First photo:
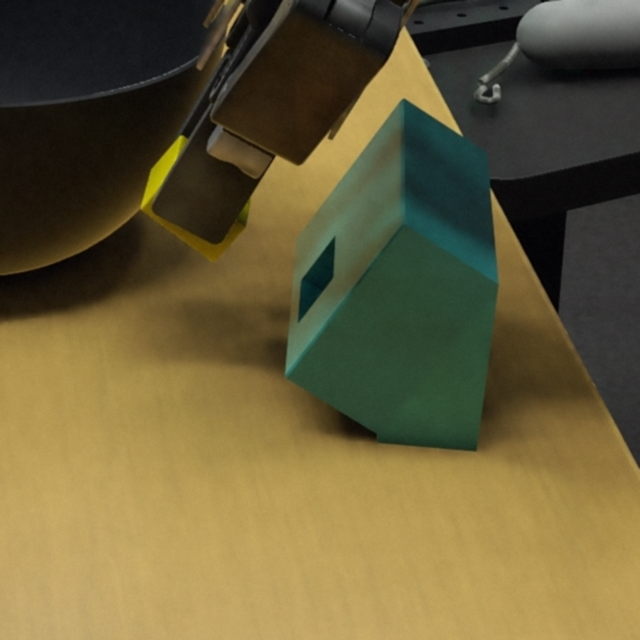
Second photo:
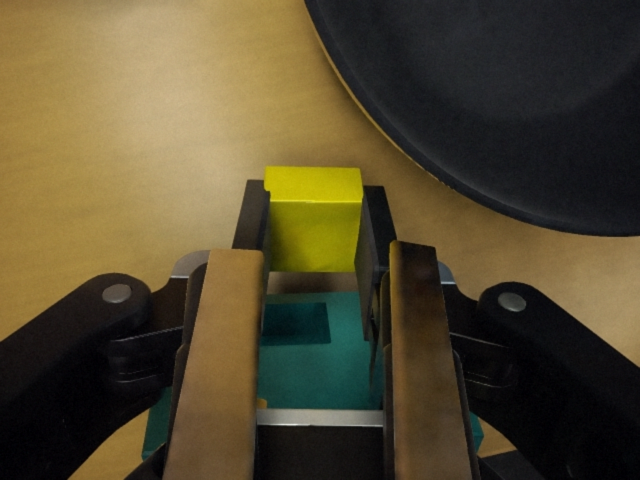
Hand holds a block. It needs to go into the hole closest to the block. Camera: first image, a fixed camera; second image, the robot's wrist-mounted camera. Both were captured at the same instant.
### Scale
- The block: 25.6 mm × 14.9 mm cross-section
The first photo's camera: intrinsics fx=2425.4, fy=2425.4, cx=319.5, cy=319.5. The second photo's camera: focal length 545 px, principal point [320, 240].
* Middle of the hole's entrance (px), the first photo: [316, 279]
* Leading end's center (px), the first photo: [234, 225]
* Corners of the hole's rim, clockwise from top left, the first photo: [335, 234], [333, 277], [297, 324], [300, 280]
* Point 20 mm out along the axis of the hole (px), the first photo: [257, 242]
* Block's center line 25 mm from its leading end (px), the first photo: [163, 173]
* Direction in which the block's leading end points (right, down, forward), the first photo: [0.78, 0.57, 0.26]
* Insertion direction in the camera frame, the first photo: [0.83, 0.51, 0.24]
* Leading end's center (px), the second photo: [309, 254]
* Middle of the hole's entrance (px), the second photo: [284, 323]
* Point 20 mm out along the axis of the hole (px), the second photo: [284, 277]
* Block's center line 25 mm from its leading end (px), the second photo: [313, 186]
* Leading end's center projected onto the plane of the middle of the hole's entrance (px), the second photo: [307, 317]
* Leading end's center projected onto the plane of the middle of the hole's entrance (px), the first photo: [312, 274]

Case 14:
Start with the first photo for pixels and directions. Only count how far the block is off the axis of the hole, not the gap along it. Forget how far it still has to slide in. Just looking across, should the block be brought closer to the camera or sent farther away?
closer

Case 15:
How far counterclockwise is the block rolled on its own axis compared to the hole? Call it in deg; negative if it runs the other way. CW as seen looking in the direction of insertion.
-3

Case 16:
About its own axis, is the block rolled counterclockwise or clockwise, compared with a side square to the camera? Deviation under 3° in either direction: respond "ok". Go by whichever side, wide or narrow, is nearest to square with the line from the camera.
Clockwise

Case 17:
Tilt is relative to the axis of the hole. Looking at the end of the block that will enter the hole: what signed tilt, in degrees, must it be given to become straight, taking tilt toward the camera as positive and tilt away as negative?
2°
